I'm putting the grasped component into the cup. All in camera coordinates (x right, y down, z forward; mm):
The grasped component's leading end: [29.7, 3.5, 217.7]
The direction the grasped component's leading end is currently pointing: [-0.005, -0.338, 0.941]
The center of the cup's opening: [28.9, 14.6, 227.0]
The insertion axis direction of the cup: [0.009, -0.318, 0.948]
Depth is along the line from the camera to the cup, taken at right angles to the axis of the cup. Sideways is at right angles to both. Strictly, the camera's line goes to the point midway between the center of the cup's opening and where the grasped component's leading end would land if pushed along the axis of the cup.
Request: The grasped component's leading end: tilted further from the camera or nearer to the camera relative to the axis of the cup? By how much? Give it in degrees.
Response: 1 degree nearer

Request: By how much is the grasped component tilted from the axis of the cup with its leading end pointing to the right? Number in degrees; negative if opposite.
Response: 0

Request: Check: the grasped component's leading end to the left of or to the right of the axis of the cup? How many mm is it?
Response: 5.2 mm right

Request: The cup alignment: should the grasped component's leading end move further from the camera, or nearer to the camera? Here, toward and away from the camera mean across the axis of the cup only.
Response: Further
